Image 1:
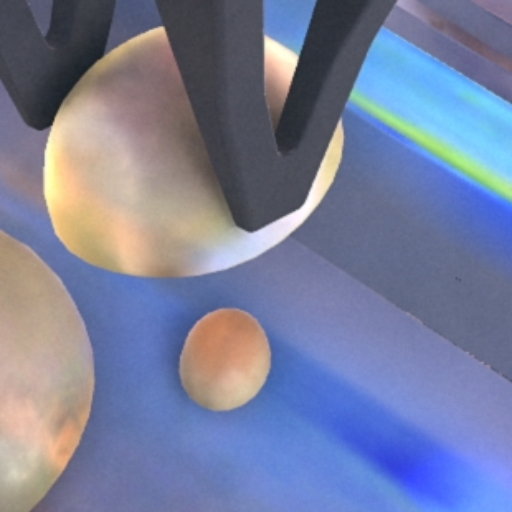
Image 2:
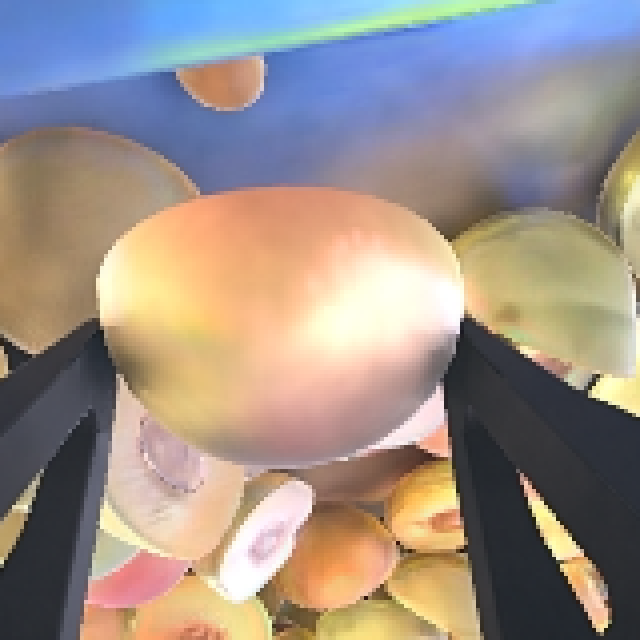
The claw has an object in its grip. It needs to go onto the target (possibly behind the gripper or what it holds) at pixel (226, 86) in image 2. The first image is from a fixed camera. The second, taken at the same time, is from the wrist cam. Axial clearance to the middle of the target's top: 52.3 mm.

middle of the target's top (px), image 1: [224, 335]
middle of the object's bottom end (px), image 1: [195, 169]
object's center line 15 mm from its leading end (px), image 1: [174, 110]
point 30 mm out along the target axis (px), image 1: [223, 238]
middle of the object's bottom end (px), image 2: [282, 301]
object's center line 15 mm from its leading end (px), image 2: [283, 387]
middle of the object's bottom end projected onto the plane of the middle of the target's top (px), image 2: [216, 106]
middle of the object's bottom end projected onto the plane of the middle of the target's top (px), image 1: [200, 343]
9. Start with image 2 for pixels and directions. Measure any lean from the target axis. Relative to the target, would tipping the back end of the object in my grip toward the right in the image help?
Yes
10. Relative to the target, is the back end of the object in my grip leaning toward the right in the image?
No
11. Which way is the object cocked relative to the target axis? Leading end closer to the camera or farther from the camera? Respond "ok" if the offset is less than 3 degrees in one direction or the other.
ok
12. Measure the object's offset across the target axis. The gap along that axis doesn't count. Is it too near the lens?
No
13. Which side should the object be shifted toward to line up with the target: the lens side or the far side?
the lens side
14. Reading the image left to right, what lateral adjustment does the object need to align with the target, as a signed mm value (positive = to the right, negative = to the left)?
+3.1 mm
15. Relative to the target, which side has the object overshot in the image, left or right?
Left
